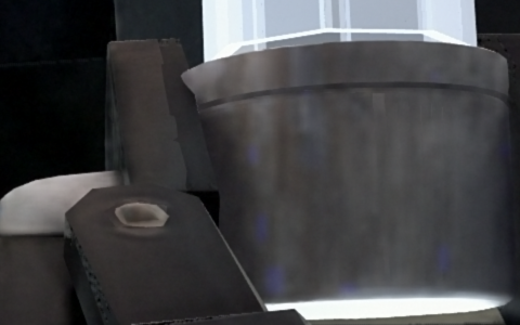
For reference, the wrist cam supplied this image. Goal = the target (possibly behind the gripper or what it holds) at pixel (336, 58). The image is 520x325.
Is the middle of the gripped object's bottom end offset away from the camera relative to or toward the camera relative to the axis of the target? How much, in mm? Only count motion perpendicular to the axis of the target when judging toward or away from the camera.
Toward, 1.7 mm
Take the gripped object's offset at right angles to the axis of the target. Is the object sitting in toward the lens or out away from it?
in
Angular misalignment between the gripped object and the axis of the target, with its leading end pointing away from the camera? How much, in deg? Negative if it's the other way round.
0.4
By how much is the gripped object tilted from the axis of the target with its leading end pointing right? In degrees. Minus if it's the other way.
-0.5
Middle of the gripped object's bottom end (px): [338, 70]
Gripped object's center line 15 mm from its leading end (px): [348, 223]
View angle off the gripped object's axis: 78.1°
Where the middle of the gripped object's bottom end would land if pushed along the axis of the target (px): [337, 54]
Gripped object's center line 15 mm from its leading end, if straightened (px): [346, 223]
